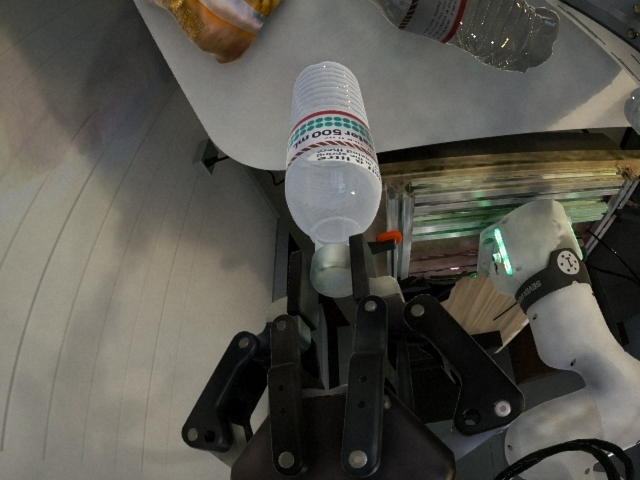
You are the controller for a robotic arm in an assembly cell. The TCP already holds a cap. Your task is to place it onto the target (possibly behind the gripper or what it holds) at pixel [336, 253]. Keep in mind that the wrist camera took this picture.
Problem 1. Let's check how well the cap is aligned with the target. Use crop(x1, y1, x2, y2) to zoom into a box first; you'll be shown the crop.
crop(290, 220, 390, 320)
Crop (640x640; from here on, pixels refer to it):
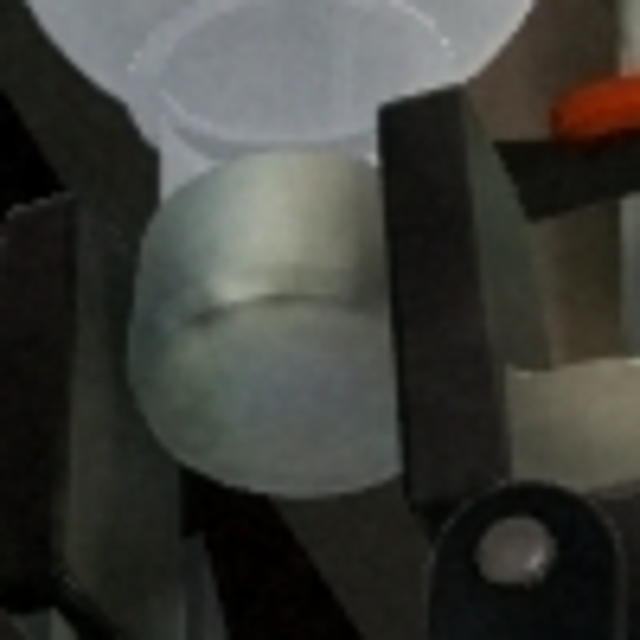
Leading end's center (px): x=303, y=271
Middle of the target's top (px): x=299, y=215
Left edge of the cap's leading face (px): x=139, y=273
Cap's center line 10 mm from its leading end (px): x=300, y=362
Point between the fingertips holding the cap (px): x=274, y=211
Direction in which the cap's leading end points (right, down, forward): [0.06, -0.67, 0.74]
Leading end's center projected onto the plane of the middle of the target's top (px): x=297, y=178
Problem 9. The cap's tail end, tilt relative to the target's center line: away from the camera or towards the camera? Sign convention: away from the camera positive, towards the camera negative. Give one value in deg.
-13
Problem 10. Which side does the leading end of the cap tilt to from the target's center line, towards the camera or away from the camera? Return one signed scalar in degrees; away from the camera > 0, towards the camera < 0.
13
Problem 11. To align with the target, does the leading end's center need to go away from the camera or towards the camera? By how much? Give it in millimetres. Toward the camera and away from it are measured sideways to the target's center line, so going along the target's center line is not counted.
6 mm away
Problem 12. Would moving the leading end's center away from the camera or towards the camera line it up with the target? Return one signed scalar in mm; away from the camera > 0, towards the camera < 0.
6
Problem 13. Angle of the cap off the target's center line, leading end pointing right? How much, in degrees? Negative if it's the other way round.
4
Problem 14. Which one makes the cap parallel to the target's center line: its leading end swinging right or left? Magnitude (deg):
4 degrees left
